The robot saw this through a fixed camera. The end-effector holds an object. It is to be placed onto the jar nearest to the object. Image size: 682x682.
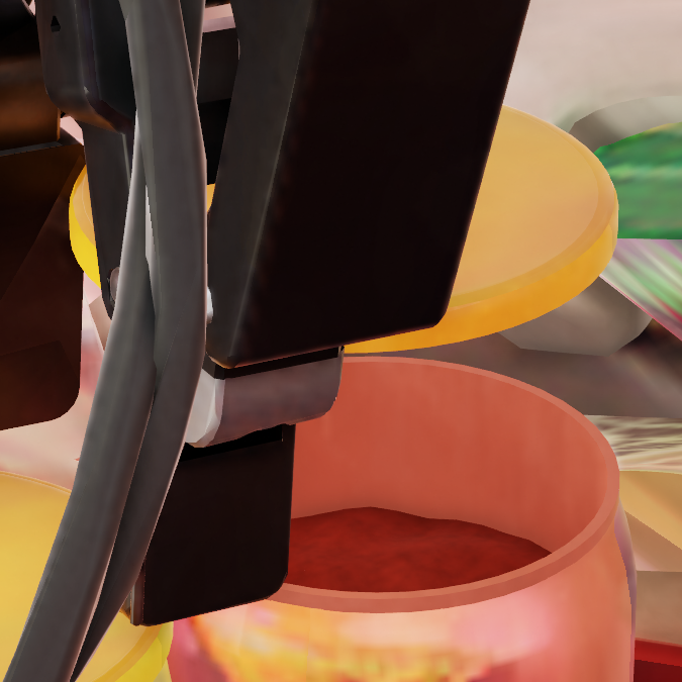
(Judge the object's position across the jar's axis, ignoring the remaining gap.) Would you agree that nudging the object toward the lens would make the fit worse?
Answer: Yes
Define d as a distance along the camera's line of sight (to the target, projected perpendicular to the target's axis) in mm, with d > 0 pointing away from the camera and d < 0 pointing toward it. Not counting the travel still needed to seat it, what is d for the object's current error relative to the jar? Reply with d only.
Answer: -2.8
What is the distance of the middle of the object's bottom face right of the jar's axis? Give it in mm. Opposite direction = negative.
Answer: -4.0
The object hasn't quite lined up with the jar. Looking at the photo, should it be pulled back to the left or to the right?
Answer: It should be pulled back to the right.
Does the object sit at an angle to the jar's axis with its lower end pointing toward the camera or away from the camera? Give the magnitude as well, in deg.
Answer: toward, 1°
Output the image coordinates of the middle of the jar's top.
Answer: [374, 471]
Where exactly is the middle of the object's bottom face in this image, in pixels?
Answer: [343, 226]
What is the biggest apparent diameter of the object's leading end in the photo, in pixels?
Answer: 546 px
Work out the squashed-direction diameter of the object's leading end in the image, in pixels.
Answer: 240 px
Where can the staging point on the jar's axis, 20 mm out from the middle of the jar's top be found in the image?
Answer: [375, 331]
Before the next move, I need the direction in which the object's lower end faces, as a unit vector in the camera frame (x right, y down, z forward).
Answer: [0.02, 0.89, 0.46]
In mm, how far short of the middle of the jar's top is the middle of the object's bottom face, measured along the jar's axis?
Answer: 35.9 mm
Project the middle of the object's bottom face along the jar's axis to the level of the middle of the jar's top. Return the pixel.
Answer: [342, 482]
